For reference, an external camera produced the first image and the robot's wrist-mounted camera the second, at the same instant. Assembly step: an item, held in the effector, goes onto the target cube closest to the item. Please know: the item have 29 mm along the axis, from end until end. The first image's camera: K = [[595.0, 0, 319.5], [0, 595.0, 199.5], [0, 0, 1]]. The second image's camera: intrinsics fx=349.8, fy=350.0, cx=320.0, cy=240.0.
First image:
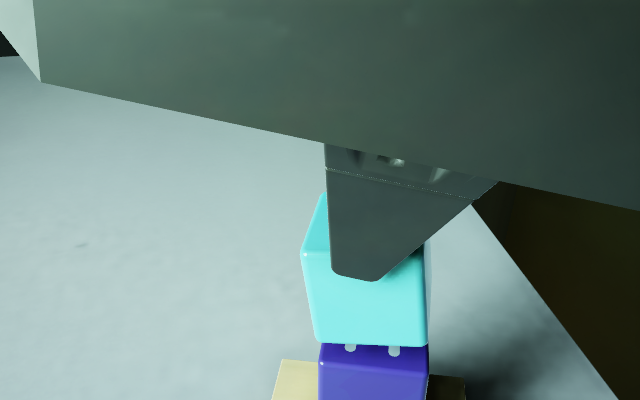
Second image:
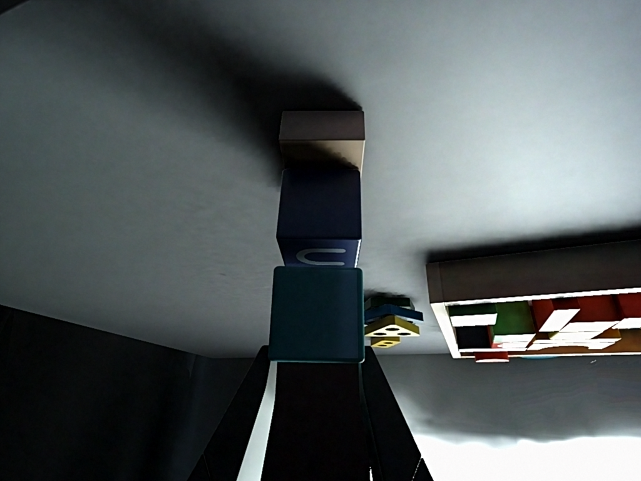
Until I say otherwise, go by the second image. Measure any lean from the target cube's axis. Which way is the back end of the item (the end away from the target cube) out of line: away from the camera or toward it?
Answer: Away from the camera
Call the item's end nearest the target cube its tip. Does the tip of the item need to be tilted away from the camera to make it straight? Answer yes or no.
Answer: yes
